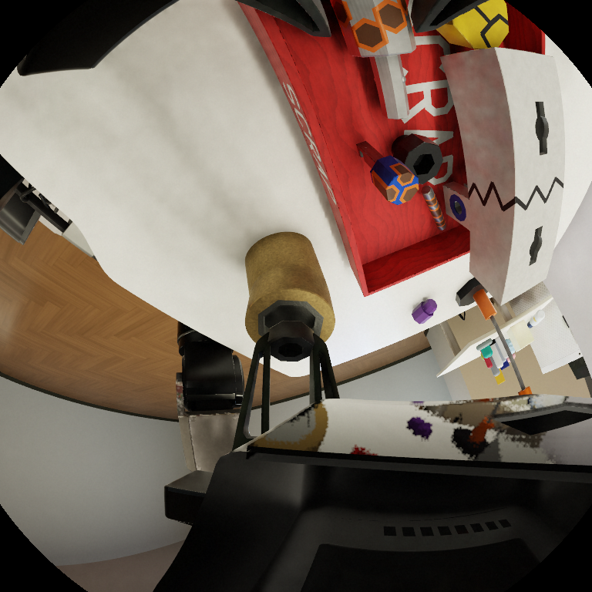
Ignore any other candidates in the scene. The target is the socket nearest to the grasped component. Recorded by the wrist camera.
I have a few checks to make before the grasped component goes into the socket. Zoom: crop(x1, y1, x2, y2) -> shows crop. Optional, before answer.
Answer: crop(250, 290, 350, 390)
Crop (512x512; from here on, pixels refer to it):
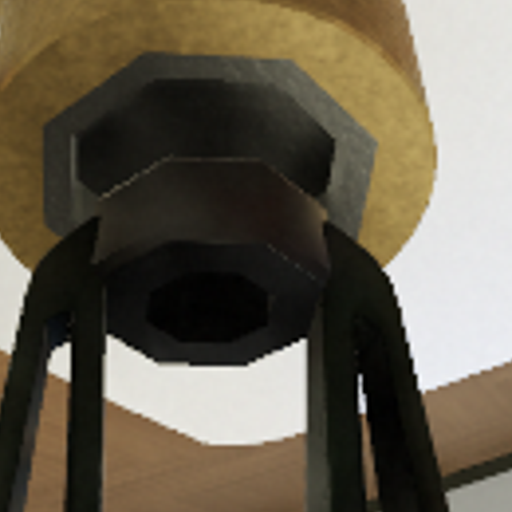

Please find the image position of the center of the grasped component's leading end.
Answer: (207, 226)

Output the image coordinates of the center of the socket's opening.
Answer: (206, 185)

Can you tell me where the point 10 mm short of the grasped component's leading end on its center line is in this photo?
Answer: (209, 301)

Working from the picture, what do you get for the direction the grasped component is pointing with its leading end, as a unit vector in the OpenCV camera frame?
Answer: [-0.03, -0.68, 0.73]

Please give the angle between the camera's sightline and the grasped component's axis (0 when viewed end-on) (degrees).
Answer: 51.6°

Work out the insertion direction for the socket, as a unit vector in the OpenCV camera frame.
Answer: [-0.03, -0.59, 0.81]

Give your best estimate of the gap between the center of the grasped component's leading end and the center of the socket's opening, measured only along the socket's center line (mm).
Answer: 4.4 mm

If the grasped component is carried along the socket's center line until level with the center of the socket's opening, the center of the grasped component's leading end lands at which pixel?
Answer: (207, 198)

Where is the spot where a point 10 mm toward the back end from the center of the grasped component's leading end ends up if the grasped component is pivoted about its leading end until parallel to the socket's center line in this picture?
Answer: (208, 294)

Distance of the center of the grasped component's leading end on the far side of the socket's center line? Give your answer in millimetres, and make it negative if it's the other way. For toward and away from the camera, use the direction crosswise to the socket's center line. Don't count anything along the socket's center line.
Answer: 2.0

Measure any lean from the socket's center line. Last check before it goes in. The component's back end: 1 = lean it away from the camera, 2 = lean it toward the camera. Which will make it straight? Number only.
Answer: 2
